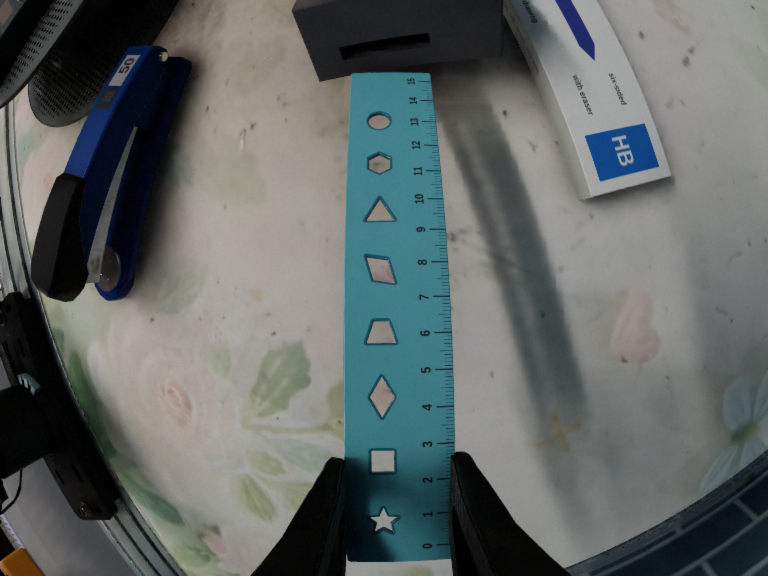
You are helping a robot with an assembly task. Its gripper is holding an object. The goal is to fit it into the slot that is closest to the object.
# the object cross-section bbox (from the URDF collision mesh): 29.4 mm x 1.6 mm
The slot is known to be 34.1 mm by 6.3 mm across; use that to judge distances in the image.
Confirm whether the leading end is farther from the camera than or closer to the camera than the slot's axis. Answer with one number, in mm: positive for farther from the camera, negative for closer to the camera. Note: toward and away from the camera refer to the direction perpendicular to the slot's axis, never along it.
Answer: 8

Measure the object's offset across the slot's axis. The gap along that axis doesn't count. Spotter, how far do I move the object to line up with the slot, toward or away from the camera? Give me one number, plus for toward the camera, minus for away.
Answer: +8 mm

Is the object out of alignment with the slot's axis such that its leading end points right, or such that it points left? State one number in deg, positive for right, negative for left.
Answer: 1

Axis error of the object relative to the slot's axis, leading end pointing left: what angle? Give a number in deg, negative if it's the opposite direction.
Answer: -1

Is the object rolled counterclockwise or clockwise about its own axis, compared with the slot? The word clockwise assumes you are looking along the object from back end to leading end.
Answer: Clockwise

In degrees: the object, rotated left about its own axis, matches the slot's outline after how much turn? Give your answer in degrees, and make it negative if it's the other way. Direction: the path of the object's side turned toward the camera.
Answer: 11

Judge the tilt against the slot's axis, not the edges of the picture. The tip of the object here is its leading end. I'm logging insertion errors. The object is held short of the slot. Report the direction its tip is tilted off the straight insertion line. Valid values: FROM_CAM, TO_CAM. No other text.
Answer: TO_CAM

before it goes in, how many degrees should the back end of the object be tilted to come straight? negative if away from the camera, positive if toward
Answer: +10°

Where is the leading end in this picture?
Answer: [390, 73]

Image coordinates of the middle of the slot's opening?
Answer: [384, 46]

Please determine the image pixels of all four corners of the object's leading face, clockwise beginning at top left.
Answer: [351, 72], [430, 72], [430, 75], [351, 75]

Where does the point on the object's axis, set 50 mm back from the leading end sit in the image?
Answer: [394, 185]

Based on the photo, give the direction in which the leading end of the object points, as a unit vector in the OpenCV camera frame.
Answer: [-0.01, -0.97, 0.25]

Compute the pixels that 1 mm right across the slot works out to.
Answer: 2.7

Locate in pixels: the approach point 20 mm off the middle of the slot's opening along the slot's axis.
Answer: [385, 73]

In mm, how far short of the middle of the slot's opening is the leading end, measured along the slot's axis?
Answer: 8 mm

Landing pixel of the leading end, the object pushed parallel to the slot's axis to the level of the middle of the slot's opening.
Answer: [390, 63]
